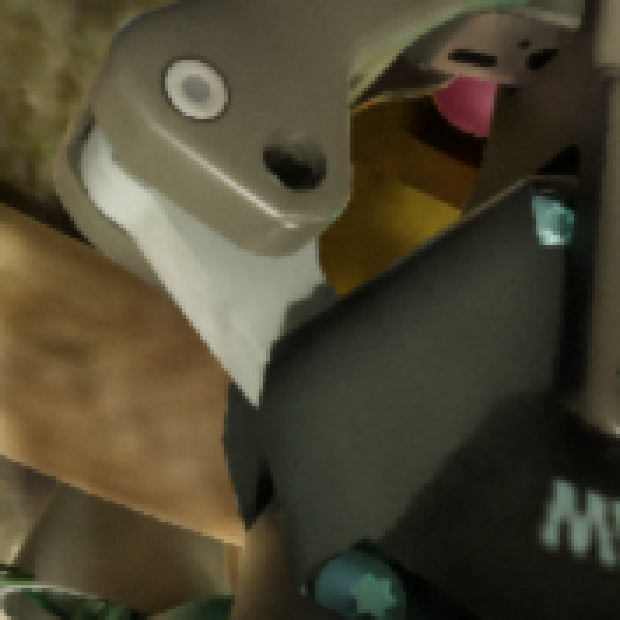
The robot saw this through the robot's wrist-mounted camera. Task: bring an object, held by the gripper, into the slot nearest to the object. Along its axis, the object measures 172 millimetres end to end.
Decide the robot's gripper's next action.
Tilt the object's rear end 13.3 deg towards the camera, pivoting on its leading end. Then guide it straight in.
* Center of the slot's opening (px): [449, 135]
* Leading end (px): [457, 127]
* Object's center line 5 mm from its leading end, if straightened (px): [471, 109]
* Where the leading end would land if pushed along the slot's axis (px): [451, 134]
